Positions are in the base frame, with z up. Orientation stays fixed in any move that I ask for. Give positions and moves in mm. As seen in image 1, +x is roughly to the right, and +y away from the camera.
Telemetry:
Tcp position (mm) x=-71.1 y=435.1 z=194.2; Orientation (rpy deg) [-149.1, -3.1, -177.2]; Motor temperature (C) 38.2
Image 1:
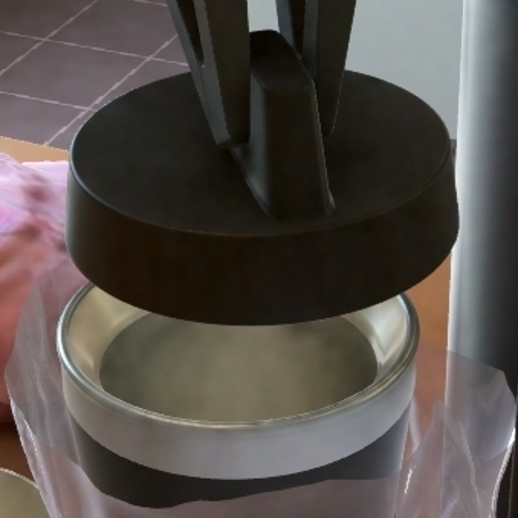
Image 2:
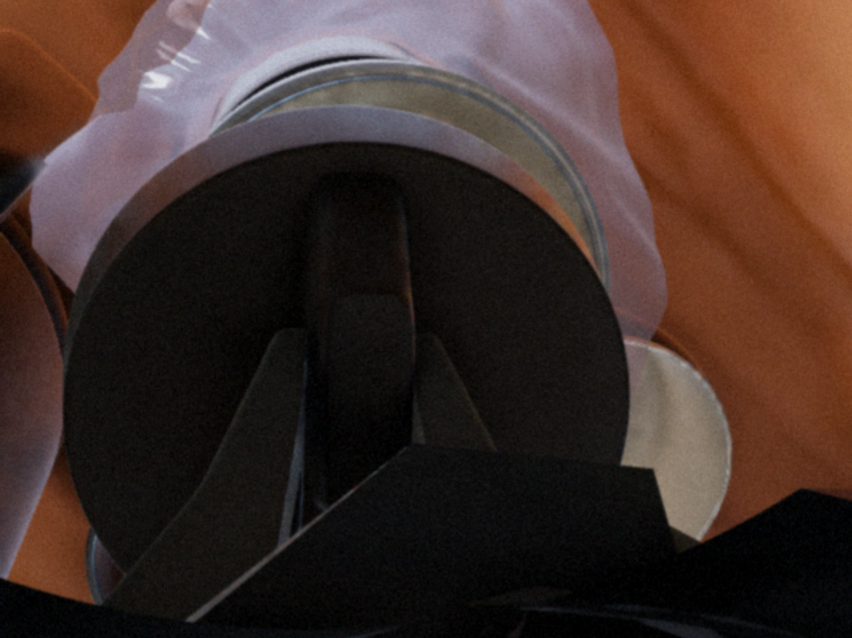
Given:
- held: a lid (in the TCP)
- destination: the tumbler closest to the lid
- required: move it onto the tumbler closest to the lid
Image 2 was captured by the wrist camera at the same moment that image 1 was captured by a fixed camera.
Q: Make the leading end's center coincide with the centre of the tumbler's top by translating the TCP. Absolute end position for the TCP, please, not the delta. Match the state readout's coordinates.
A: x=-77.3 y=428.2 z=176.9
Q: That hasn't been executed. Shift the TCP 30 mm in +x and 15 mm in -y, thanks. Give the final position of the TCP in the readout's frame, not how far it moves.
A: x=-41.1 y=420.1 z=194.2
